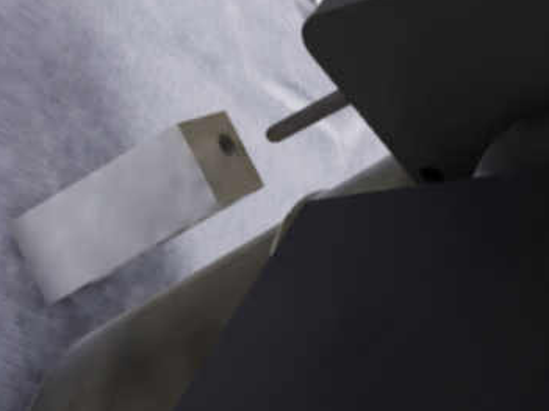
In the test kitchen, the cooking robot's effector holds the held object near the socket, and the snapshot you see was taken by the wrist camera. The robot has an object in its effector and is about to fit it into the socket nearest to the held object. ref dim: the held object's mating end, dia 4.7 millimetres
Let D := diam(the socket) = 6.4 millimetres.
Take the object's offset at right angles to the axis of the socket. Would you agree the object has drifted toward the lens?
No
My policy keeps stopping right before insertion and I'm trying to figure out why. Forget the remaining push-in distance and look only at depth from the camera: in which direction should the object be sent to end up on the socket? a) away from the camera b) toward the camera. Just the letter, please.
b
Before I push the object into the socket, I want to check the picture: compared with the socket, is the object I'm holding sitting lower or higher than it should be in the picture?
lower
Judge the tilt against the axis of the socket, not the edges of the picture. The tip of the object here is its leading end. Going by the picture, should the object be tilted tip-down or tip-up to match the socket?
tip-down
